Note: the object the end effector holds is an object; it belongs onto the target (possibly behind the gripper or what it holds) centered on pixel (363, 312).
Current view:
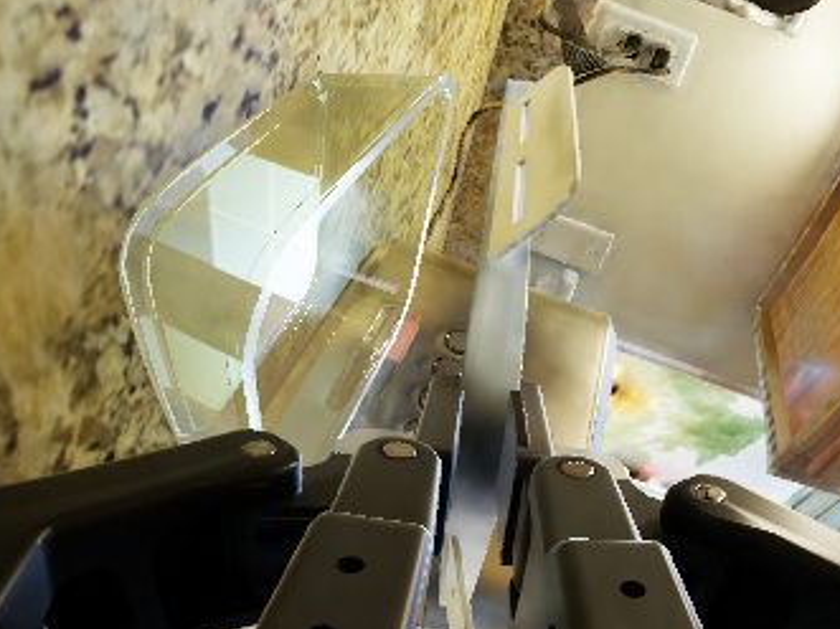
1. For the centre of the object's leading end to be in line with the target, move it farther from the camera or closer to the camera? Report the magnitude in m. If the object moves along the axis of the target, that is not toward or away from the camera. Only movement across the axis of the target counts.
Unclear from this view: somewhere between 0.0070 m closer and 0.0130 m farther. I'd look again from closer, or from another side.
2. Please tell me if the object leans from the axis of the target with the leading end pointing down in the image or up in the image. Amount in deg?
down, 13.3°
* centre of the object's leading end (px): [473, 352]
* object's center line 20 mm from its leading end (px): [523, 359]
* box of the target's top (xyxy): [226, 54, 466, 555]
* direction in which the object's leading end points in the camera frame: [-0.99, -0.12, 0.05]
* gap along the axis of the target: 0.0468 m
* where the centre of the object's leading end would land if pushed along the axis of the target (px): [364, 310]
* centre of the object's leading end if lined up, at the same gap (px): [472, 354]
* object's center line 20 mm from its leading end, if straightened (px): [521, 370]
